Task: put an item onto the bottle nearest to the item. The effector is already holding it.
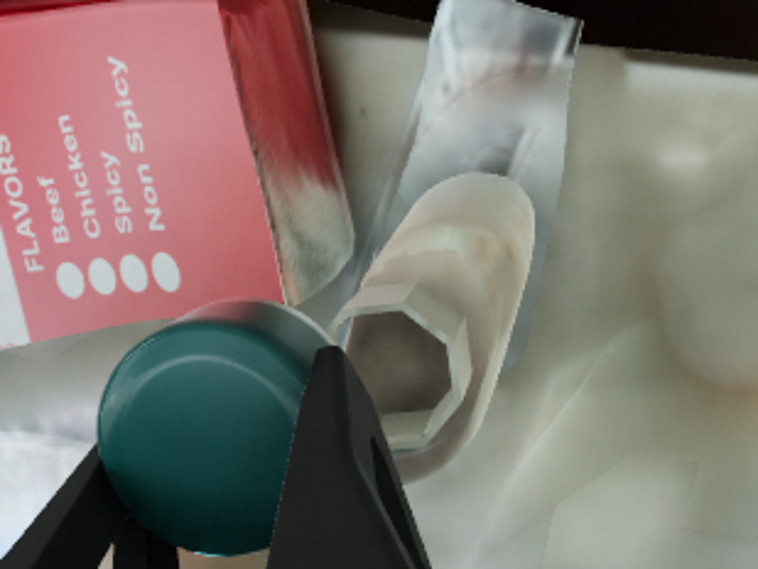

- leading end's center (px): (250, 406)
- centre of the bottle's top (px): (383, 379)
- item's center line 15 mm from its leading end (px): (223, 432)
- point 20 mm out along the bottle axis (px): (361, 414)
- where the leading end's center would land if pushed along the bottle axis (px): (298, 356)
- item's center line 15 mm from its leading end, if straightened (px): (220, 437)

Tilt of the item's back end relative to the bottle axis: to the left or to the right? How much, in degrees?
2° right

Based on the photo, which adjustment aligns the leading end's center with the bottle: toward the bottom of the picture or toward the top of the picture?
down

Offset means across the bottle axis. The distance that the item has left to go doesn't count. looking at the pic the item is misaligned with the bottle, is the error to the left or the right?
to the left

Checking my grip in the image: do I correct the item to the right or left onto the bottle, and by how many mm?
Right, 16.3 mm

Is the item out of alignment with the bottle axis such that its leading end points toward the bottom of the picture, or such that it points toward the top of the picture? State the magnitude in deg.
3° down

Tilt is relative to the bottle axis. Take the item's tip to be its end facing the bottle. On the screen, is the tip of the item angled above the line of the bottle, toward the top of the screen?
No
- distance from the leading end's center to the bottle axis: 16.7 mm
